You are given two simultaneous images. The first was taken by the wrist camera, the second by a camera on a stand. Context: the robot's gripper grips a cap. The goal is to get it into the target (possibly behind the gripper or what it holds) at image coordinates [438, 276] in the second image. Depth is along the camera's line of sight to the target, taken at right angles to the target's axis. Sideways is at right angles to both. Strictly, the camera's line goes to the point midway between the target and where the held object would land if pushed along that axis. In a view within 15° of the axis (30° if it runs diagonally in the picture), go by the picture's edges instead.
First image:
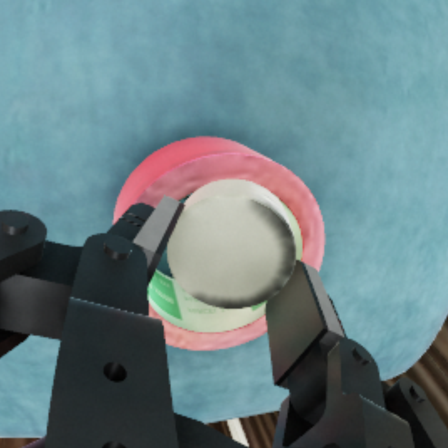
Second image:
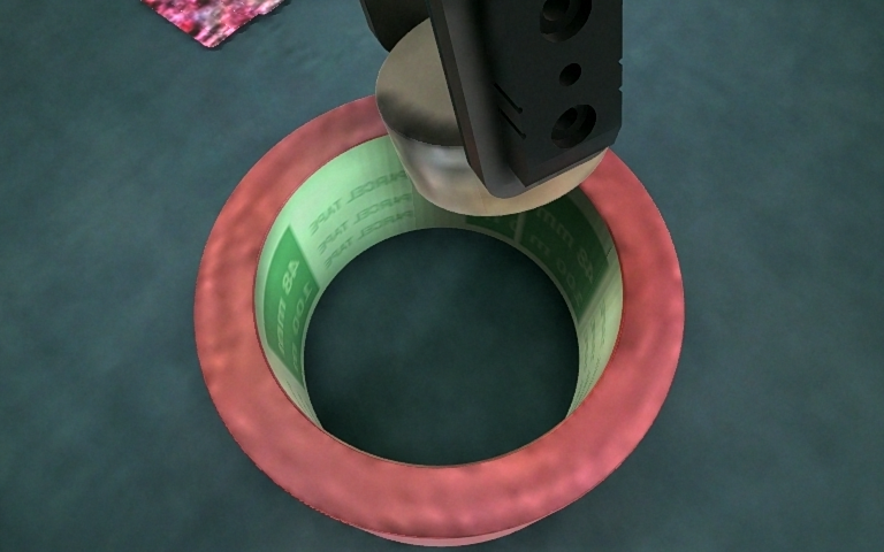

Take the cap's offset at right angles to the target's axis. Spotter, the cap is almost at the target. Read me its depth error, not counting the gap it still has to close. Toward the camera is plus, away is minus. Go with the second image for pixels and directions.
-22 mm
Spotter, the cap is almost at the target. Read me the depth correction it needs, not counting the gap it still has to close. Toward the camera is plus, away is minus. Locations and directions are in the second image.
+22 mm
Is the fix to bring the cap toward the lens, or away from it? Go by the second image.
Toward the lens, 22 mm.
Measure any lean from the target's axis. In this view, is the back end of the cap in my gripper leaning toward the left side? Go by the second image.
Yes
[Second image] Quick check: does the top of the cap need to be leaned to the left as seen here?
No.
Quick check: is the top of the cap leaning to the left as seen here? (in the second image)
Yes.
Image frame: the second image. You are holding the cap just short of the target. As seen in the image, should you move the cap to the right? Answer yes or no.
No
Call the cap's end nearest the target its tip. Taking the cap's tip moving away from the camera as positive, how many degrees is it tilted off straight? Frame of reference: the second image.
-10.5°
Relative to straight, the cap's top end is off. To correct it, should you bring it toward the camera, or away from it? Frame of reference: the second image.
toward
